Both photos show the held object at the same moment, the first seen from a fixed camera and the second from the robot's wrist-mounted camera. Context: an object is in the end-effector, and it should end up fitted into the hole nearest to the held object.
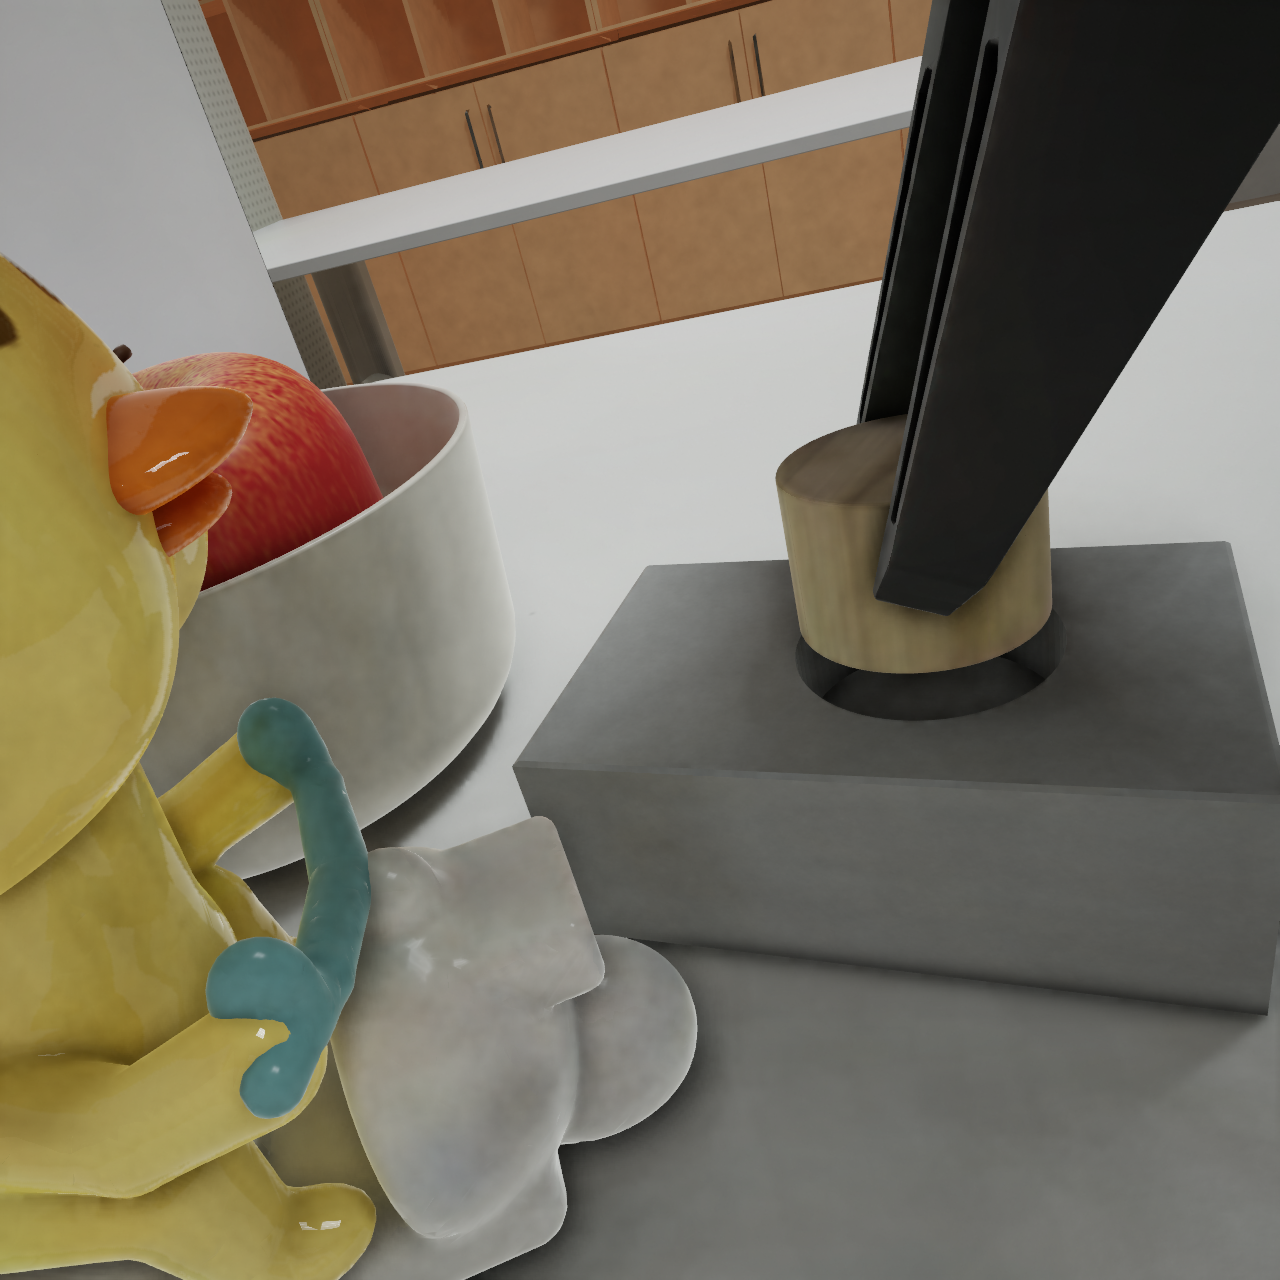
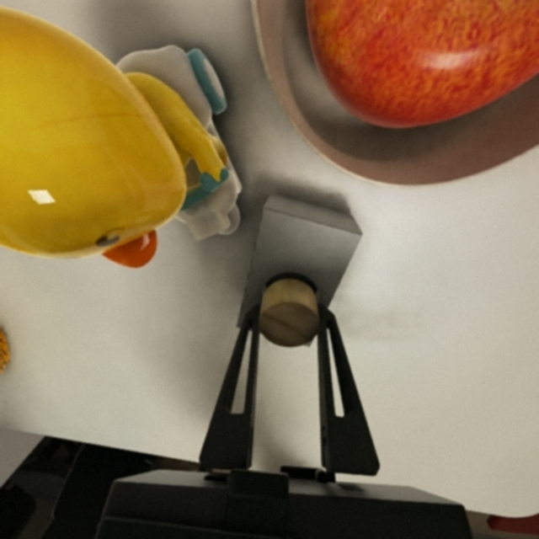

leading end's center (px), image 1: (921,611)
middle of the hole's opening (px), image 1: (925,641)
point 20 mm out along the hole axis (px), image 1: (911,504)
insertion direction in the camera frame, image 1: [0.23, 0.84, 0.50]
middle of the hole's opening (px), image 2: (290,296)
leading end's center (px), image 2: (289,301)
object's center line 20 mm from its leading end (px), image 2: (289,324)
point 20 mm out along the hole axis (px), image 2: (288,318)
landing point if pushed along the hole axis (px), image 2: (289,296)
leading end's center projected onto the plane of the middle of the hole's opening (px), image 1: (924,643)
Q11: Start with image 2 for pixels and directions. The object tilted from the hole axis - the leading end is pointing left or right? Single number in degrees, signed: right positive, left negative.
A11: -3
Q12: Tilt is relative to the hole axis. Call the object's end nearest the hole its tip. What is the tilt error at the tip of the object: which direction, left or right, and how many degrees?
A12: Left, 3°
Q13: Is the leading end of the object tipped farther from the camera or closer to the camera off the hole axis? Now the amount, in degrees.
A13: 0 degrees
